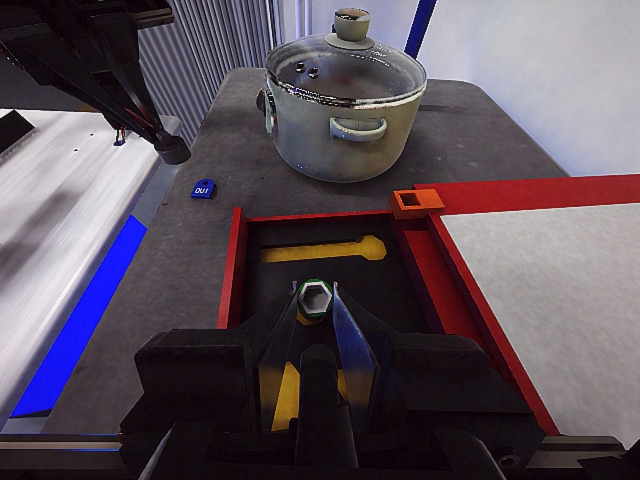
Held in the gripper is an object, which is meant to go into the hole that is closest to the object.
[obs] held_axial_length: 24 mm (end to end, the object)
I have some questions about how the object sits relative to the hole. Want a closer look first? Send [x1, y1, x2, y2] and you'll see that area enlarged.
[270, 250, 370, 350]
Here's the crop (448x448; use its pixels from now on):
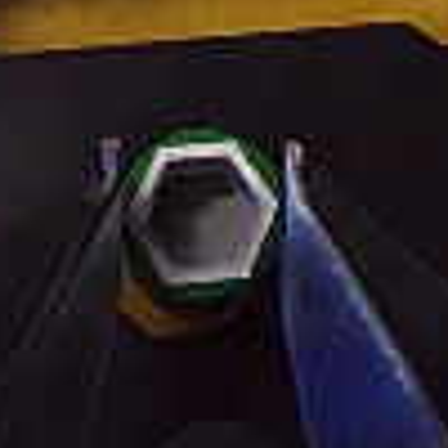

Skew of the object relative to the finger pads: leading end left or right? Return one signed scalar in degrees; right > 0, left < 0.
0

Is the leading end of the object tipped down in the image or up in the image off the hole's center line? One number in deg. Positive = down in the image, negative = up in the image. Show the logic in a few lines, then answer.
Leading end at (198, 242)
20 mm back along its center line: (201, 216)
If it were straight, that would be at (202, 204)
The difference has a component of 12.1 px down in the image
At about 7.44 px/mm, that's 12.1 / 7.44 = 1.6 mm
Its top leans asin(1.6 / 20) = 5° that way, so its leading end points up in the image
=> -5

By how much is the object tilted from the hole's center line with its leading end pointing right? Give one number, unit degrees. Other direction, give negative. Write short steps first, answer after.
Leading end at (198, 242)
20 mm back along its center line: (201, 216)
If it were straight, that would be at (202, 204)
The difference has a component of 0.7 px left
At about 7.45 px/mm, that's 0.7 / 7.45 = 0.1 mm
Its top leans asin(0.1 / 20) = 0° that way
=> 0
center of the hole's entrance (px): (178, 253)
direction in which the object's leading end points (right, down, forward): [-0.05, 0.46, 0.89]
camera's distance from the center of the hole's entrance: 15.0 cm

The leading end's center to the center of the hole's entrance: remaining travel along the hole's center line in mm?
Hard to tell from nearly end-on: about 0 to 16 mm. A look from the side would help.
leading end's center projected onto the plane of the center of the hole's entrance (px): (197, 253)
